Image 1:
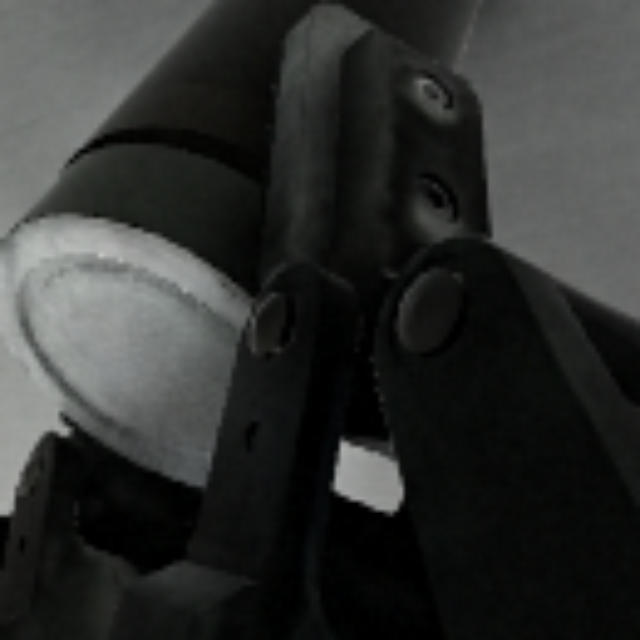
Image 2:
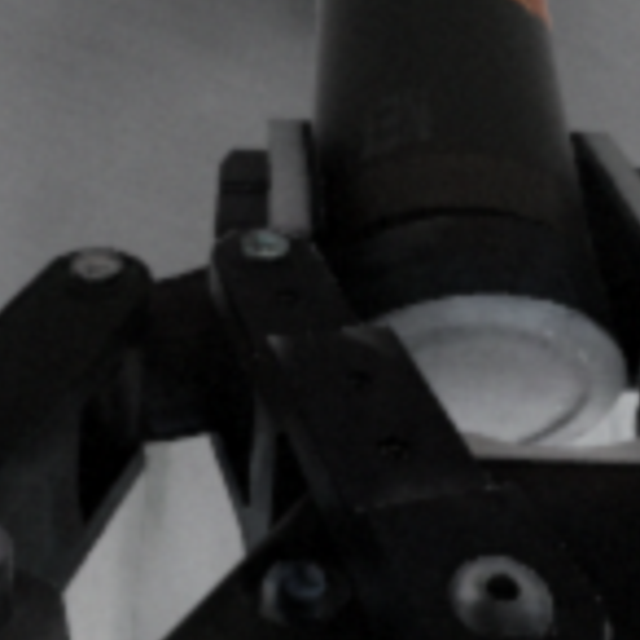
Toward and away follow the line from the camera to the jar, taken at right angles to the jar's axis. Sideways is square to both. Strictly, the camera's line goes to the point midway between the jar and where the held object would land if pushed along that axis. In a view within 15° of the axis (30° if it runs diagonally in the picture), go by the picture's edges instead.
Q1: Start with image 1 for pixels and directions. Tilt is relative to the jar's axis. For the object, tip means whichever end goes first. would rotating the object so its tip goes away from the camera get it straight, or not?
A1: yes
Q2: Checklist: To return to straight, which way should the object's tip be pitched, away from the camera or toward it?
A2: The tip should be pitched 4° away from the camera.
